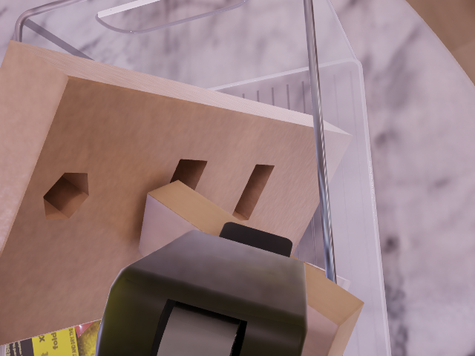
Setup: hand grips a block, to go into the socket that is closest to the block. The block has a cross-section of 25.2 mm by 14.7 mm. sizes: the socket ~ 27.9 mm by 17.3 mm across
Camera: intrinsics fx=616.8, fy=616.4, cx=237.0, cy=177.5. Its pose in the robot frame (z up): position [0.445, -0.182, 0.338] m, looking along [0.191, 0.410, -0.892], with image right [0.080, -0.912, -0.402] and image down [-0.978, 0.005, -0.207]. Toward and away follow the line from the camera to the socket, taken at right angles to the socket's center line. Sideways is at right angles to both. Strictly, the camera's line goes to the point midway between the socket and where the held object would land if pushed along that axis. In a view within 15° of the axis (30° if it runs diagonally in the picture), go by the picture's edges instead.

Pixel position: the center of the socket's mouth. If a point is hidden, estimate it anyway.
(179, 194)

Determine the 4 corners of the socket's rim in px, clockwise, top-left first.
(180, 158), (207, 160), (178, 226), (149, 229)

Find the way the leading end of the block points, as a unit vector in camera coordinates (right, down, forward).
[-0.75, -0.47, 0.46]

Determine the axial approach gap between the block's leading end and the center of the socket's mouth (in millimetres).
2.7 mm

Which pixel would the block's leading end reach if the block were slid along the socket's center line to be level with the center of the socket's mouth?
(152, 212)

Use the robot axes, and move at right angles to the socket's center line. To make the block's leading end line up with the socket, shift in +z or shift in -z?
-z

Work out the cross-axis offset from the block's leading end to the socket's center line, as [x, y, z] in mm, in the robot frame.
[8.0, -4.5, -9.4]

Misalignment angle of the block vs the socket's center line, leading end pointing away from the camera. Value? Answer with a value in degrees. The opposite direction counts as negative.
1

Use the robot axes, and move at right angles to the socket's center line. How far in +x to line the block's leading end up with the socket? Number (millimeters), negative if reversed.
8.0

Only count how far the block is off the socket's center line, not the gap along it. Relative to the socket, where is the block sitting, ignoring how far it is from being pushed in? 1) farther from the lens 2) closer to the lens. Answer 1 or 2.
2

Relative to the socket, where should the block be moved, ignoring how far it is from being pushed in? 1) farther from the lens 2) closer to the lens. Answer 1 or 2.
1

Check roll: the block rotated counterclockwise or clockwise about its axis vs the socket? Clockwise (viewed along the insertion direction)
Counterclockwise

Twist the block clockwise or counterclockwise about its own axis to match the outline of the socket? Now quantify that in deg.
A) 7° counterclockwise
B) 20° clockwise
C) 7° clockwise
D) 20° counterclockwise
B
